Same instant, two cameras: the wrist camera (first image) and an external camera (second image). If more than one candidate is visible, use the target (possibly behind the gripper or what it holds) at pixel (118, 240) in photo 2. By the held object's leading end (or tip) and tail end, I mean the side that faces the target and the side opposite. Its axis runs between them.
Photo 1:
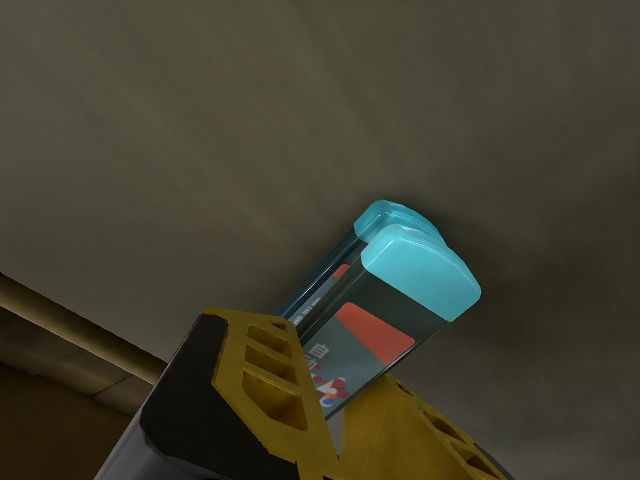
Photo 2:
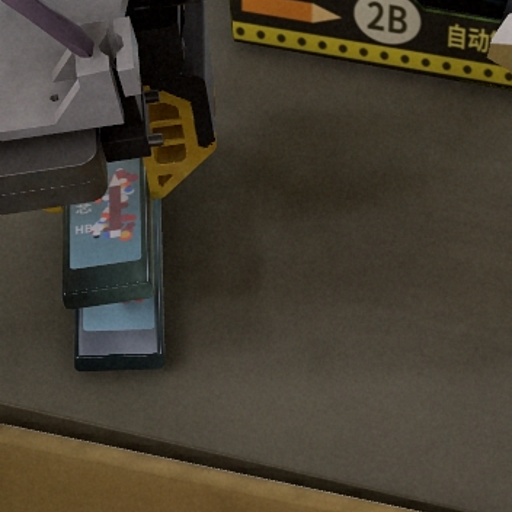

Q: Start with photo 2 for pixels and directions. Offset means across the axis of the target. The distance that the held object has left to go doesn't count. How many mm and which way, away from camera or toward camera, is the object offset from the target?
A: 3.1 mm away from the camera.
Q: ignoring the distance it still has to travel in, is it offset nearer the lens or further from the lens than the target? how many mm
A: further from the lens, 3.1 mm
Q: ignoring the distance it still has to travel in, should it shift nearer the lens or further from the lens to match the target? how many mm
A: nearer the lens, 3.1 mm
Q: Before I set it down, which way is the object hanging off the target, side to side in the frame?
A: Left
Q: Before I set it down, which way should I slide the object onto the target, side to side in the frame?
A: Right
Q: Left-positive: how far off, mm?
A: 2.4 mm
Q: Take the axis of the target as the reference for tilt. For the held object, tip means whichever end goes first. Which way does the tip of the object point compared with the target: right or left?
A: Right
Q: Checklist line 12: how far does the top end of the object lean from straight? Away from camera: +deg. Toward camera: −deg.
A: 4.8°
